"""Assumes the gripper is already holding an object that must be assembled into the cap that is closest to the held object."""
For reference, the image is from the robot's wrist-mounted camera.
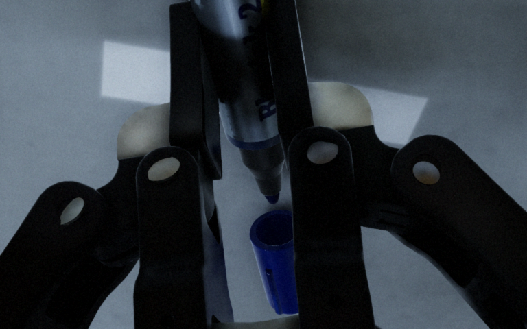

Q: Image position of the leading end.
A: [273, 202]
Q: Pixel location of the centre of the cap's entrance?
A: [277, 229]
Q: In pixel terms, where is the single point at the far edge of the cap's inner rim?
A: [273, 214]
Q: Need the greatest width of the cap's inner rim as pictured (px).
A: 44 px
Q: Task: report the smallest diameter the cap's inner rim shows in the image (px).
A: 31 px
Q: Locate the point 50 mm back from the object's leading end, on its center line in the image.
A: [246, 70]
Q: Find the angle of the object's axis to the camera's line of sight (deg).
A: 42°
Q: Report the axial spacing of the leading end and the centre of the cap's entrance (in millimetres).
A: 9.2 mm
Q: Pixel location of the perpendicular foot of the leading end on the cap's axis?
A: [272, 208]
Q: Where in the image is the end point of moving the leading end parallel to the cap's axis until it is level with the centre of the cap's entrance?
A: [278, 223]
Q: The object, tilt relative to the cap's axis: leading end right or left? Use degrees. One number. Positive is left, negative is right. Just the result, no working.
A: 0
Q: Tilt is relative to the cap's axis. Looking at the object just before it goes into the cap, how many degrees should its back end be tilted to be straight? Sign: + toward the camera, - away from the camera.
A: -5°
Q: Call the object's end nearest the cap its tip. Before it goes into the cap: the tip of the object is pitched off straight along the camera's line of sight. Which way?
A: Away from the lens
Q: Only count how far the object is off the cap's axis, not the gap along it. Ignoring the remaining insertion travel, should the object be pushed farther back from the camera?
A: No.
